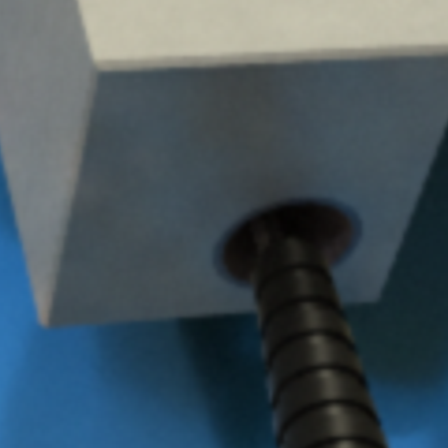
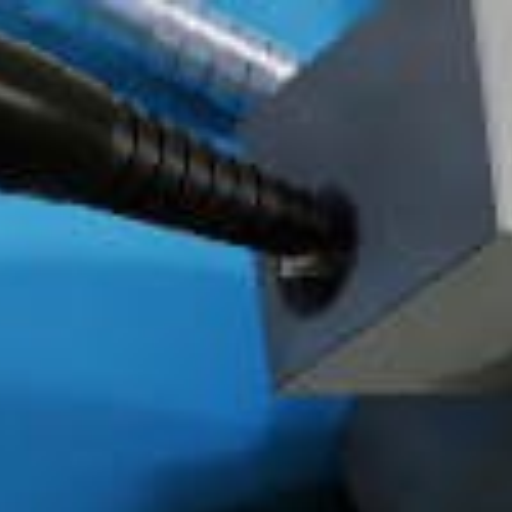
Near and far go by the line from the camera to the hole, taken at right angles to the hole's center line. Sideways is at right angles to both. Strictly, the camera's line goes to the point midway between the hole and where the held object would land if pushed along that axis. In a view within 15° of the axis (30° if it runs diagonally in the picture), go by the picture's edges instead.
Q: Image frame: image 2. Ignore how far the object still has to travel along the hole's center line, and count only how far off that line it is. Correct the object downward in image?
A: Yes
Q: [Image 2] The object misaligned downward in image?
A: No
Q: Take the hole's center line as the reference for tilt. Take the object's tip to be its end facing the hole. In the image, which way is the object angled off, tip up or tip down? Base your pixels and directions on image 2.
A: Tip down
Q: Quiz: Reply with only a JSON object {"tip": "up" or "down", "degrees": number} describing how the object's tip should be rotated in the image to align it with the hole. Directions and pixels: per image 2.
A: {"tip": "up", "degrees": 11}
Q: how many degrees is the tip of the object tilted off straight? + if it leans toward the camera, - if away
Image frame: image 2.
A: -7°
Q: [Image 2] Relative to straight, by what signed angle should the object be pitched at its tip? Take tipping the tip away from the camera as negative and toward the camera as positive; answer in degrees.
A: +7°
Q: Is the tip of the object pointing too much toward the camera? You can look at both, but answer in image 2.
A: No
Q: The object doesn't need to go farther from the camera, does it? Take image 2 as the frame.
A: Yes, it does.
